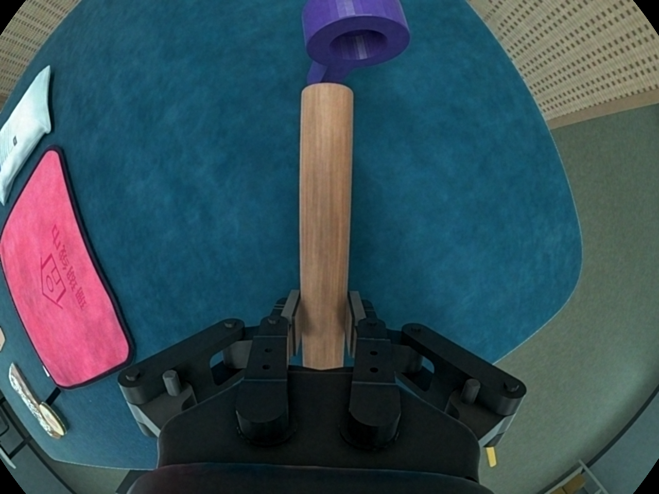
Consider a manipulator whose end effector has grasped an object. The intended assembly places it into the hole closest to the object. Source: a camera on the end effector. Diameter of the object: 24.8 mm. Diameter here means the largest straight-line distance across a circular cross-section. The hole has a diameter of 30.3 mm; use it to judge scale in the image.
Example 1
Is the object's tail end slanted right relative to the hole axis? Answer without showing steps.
no
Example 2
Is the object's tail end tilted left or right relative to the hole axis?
left
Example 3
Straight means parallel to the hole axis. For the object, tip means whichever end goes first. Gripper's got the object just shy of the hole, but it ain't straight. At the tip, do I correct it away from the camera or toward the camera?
Away
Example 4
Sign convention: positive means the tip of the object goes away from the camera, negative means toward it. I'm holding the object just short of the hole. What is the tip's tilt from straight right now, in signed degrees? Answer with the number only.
-5.4
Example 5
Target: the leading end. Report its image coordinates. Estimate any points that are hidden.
[327, 89]
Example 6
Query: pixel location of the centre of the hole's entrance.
[358, 45]
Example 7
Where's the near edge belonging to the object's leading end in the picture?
[323, 81]
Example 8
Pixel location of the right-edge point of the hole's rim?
[388, 43]
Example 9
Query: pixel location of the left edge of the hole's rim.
[329, 49]
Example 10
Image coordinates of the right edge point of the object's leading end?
[352, 89]
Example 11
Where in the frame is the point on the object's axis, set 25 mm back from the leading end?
[326, 138]
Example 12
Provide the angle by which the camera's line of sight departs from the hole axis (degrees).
57.7
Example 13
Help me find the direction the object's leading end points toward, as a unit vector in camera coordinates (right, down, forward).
[0.02, -0.96, -0.27]
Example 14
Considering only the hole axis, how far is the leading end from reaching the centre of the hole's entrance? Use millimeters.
23.5 mm
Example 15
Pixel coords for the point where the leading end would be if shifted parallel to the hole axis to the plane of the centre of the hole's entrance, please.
[321, 50]
